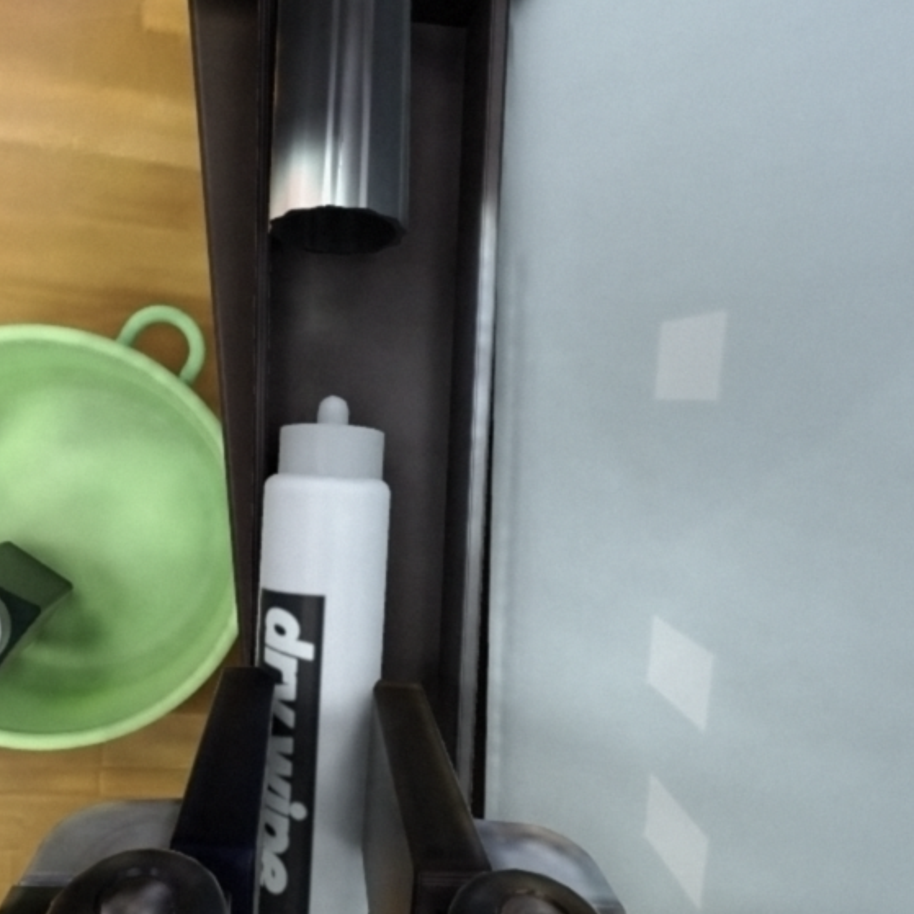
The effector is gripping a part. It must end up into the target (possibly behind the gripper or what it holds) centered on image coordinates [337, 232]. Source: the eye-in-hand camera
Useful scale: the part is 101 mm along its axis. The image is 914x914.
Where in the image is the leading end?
(334, 395)
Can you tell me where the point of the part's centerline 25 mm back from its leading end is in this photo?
(324, 575)
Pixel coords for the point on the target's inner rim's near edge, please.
(338, 209)
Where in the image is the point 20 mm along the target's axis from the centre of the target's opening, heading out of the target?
(332, 385)
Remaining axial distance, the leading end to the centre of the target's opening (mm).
21.2 mm
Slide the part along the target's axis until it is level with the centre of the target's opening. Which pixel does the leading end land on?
(339, 237)
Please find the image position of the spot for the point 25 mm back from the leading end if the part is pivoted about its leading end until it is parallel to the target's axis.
(328, 573)
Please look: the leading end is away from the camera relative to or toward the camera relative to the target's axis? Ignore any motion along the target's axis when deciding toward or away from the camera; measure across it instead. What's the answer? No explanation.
away
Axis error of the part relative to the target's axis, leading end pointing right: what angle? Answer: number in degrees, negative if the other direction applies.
+1
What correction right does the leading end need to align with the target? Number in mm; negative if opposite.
-0.3
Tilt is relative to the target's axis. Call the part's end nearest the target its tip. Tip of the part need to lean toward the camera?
Yes
